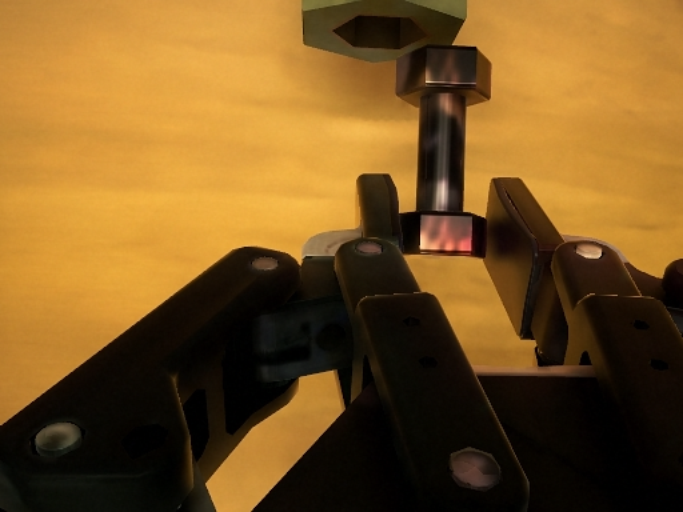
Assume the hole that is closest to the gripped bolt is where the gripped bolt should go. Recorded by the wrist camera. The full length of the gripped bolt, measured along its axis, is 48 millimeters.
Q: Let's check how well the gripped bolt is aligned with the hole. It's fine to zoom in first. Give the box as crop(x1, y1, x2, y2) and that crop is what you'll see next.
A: crop(230, 0, 590, 360)
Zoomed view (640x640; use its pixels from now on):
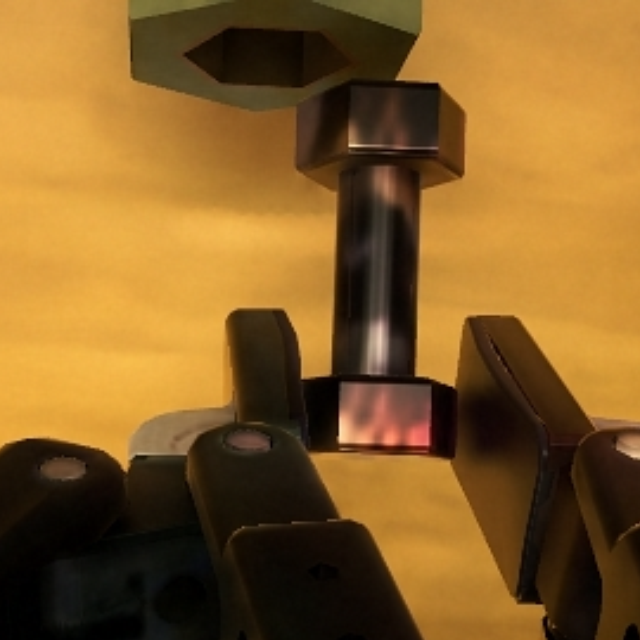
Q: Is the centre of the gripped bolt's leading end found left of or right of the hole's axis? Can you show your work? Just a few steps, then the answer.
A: Leading end at (381, 99), hole at (267, 59)
Gap along the axis ≈ 6.7 mm
Pushed straight in, it lands at (383, 50)
Its miss has a component of 115.2 px right
Scale that way ≈ 7.36 px/mm
Offset = 115.2 / 7.36 = 15.7 mm
=> right
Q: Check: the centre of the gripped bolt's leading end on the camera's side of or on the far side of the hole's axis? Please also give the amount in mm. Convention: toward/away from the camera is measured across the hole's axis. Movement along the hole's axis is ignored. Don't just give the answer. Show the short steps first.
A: Leading end at (381, 99), hole at (267, 59)
Gap along the axis ≈ 6.7 mm
Pushed straight in, it lands at (383, 50)
Its miss has a component of 9.3 px towards the camera
Scale that way ≈ 2.84 px/mm
Offset = 9.3 / 2.84 = 3.3 mm
=> camera's side, 3.3 mm
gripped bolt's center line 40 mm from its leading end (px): (372, 396)
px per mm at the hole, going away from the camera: 2.8
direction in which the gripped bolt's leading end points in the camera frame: [0.04, -1.00, 0.05]
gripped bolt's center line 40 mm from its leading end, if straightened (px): (372, 395)
